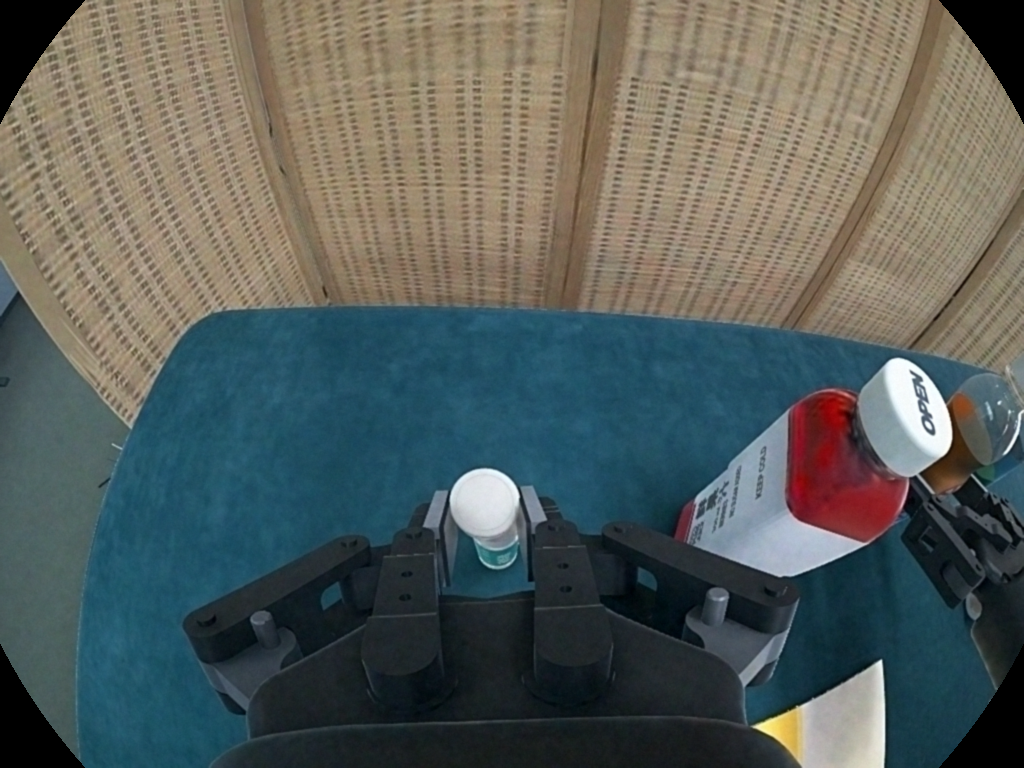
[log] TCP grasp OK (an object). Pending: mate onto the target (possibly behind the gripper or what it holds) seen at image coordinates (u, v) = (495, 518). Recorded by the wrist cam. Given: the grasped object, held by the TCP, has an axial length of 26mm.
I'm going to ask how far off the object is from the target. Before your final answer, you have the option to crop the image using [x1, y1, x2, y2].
[430, 460, 570, 600]
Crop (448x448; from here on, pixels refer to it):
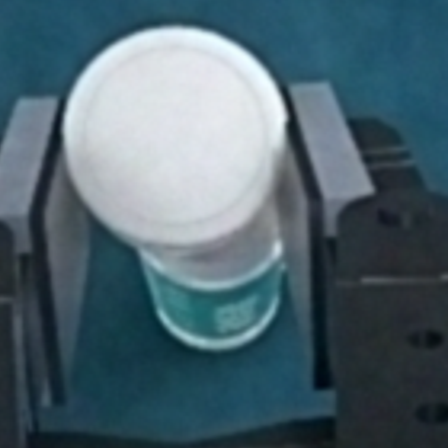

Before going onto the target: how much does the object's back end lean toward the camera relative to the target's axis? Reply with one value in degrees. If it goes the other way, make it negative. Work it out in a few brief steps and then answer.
If it were straight, the object would be seen about 17° from end-on
It's seen about 7° from end-on
Its back end leans 17 - 7 = 10° toward the camera, so its bottom points away from the camera
Answer: +10

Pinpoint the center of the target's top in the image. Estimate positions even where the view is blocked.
(209, 187)

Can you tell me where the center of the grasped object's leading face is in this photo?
(176, 161)

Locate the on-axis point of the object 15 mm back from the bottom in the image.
(176, 147)

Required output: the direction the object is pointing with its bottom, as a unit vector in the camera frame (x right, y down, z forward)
[-0.06, 0.42, 0.91]

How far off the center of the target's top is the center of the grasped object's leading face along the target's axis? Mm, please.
12.9 mm

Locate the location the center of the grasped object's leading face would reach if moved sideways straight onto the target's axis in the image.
(207, 161)

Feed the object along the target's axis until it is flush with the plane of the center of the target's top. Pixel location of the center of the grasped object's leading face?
(180, 187)

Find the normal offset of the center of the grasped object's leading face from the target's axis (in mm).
4.0
